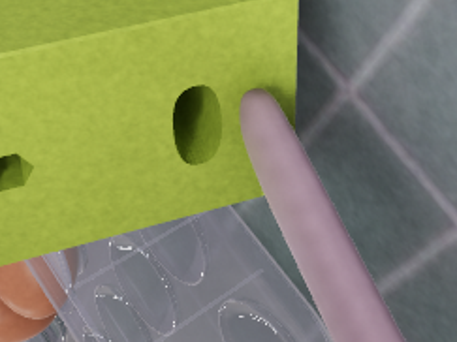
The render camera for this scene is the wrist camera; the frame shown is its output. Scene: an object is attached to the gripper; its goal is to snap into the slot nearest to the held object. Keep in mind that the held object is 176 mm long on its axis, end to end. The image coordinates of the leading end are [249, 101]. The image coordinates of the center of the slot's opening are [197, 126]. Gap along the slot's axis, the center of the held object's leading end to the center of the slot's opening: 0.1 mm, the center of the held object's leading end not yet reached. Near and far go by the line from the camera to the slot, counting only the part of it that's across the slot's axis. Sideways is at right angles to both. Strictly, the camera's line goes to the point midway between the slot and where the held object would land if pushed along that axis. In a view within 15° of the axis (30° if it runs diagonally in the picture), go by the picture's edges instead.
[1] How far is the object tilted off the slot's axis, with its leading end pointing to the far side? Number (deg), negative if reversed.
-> -3
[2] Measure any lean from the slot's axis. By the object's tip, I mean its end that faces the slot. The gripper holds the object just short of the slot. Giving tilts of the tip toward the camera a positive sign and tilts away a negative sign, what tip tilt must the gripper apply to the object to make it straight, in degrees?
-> -3°
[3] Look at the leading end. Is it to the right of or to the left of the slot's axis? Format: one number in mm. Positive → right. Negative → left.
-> +10
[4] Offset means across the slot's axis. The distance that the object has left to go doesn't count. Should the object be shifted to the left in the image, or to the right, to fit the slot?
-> It should be shifted to the left.
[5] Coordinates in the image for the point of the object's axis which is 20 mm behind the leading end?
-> [292, 185]
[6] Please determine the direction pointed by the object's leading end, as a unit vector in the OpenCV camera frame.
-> [-0.29, -0.60, 0.75]
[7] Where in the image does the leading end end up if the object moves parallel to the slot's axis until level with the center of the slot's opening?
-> [249, 101]
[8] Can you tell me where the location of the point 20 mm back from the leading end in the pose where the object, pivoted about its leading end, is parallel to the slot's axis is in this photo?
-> [292, 180]
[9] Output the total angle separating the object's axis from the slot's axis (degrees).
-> 4°
